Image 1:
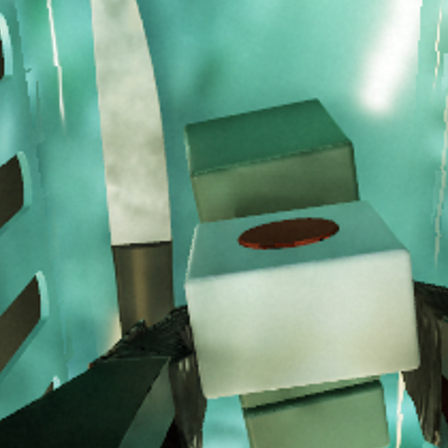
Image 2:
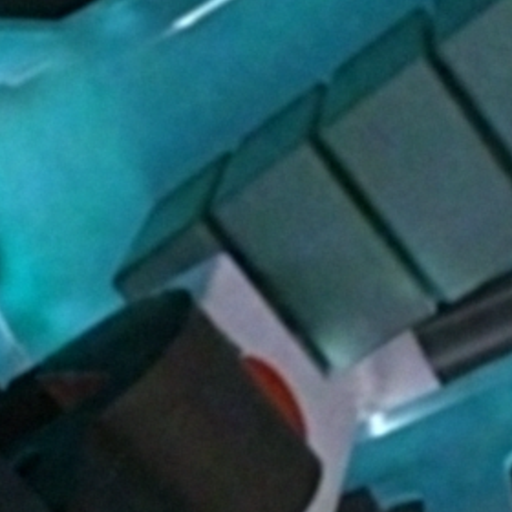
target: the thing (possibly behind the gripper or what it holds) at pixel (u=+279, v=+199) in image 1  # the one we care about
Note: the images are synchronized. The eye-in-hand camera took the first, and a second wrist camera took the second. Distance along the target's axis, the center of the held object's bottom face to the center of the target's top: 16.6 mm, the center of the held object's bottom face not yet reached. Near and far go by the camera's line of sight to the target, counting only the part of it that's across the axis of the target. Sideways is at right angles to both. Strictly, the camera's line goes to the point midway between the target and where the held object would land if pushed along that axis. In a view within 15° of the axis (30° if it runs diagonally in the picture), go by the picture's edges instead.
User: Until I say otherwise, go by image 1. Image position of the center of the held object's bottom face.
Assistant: [288, 259]

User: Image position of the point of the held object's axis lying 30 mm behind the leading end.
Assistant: [300, 307]

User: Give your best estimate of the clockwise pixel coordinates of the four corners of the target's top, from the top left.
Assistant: [188, 174], [354, 139], [364, 224], [207, 257]

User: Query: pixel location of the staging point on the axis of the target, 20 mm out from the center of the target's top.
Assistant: [294, 236]

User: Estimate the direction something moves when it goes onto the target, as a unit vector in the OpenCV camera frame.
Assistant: [-0.13, -0.42, 0.90]

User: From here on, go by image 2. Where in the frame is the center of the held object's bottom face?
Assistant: [242, 364]

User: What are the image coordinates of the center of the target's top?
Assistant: [218, 333]

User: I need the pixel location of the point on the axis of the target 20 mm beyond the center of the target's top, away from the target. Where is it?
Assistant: [200, 387]

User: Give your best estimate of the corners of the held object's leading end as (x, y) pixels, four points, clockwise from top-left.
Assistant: [122, 306], [224, 248], [360, 421], [257, 467]

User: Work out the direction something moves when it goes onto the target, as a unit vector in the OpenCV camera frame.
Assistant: [0.16, -0.46, 0.87]

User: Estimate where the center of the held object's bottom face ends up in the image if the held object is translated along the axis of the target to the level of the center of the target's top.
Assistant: [254, 320]

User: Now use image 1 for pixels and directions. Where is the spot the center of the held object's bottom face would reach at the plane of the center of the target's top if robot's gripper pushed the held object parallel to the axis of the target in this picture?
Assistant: [276, 227]

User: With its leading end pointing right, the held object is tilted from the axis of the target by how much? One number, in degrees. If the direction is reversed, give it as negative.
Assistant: 2

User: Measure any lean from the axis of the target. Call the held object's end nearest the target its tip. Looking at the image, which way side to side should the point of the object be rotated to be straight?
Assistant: Left

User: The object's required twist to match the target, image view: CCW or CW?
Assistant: CCW

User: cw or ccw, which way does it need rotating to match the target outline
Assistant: ccw

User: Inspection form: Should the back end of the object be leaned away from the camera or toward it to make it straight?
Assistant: The back end should be leaned 11° away from the camera.

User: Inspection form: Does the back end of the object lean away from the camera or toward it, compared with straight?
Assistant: The back end leans 11° toward the camera.

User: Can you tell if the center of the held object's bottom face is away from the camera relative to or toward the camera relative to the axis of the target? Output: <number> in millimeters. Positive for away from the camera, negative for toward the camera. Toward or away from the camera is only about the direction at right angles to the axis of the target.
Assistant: 6.0

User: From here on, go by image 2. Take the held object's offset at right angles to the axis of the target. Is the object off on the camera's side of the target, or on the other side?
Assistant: the camera's side

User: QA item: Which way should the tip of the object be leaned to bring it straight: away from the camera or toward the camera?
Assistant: The tip should be leaned 10° away from the camera.

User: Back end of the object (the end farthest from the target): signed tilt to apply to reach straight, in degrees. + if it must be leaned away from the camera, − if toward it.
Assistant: -10°
